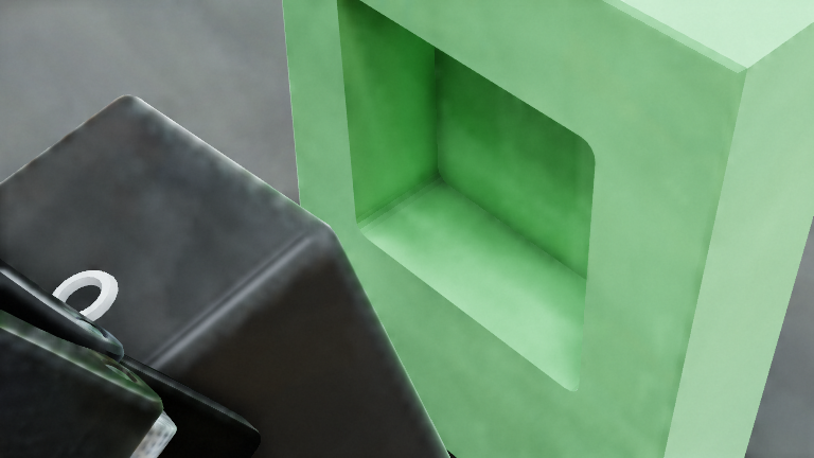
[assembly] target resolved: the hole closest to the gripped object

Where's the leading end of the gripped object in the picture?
[294, 276]

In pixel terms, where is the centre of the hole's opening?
[458, 194]

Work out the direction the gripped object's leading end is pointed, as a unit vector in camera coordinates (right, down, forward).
[0.73, -0.61, 0.31]

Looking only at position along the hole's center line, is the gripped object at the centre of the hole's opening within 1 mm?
No

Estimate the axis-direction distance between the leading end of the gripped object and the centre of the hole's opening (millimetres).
46.1 mm

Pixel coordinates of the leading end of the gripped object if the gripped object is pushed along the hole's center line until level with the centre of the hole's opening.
[455, 171]

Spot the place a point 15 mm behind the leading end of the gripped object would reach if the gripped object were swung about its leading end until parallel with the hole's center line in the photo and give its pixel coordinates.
[236, 314]

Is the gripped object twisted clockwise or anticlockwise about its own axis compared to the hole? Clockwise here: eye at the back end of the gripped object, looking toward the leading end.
Anticlockwise

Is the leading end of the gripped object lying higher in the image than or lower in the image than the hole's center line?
Higher

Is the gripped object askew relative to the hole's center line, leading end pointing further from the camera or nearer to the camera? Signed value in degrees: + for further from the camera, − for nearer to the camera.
-11

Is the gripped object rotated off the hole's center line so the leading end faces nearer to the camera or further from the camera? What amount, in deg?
Nearer, 11°

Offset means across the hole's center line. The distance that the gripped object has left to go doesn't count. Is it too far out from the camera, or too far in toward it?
Too far in toward the camera, 4.0 mm.

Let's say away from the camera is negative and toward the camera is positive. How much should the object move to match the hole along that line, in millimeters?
-4.0 mm

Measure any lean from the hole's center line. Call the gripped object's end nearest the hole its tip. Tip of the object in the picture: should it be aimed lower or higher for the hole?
lower

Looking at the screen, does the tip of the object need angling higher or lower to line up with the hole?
Lower
